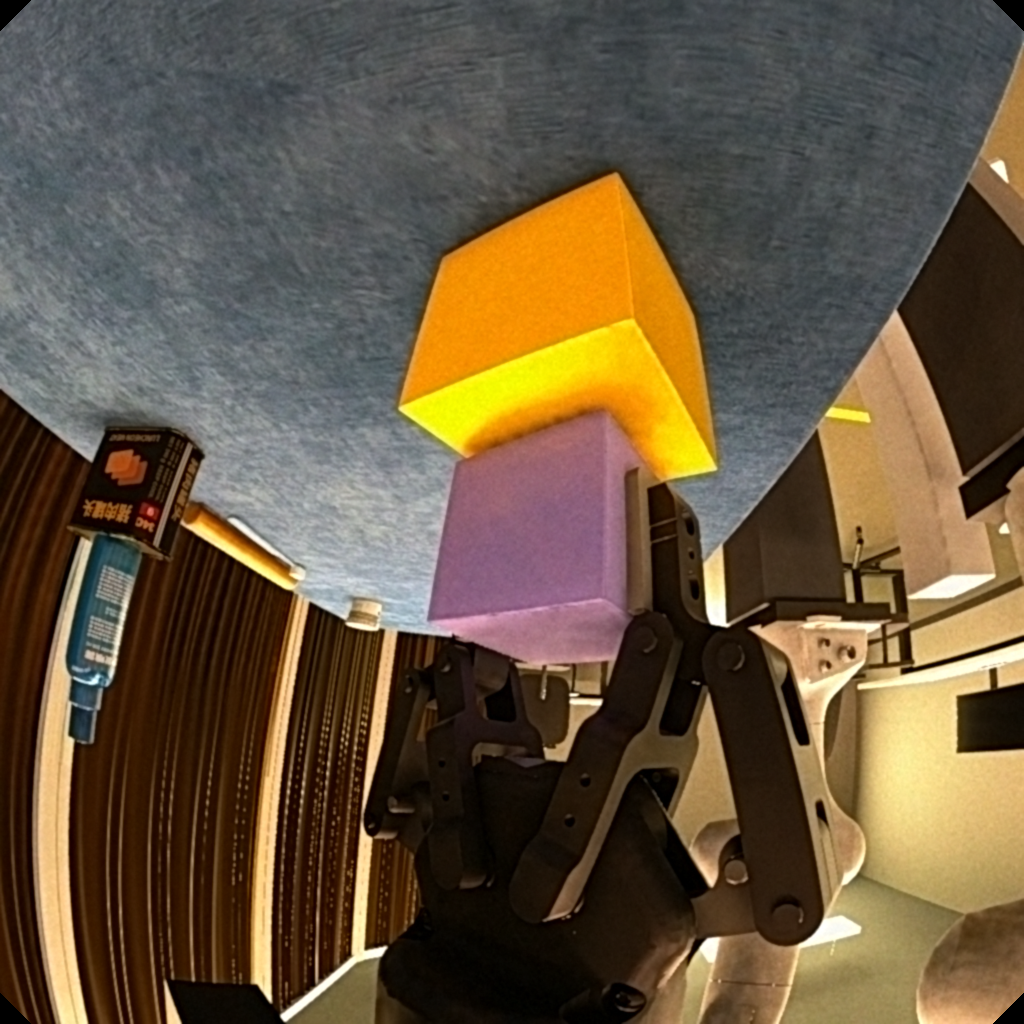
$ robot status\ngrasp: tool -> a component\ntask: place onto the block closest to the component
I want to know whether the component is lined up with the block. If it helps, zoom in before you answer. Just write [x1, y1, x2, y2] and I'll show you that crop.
[250, 90, 850, 690]
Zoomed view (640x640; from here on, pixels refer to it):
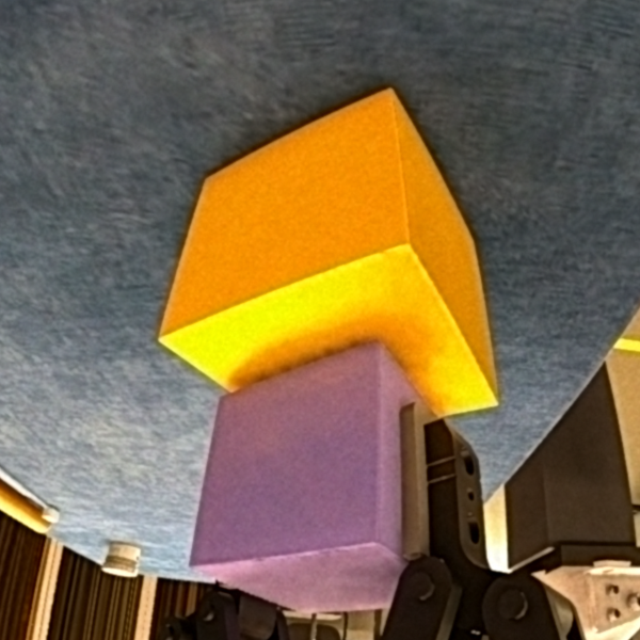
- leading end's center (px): (340, 416)
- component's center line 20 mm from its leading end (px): (337, 479)
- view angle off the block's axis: 57°
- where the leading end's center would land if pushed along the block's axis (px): (341, 399)
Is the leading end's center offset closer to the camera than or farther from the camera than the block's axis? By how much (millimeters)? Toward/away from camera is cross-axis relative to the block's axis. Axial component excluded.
14.7 mm farther
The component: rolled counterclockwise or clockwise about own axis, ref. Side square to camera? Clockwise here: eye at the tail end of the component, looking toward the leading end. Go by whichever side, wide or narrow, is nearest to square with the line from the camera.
counterclockwise
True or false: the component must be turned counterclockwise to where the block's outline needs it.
False
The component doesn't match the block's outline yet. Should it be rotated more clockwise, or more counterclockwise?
It should be rotated more clockwise.
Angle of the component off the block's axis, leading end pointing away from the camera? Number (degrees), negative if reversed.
6
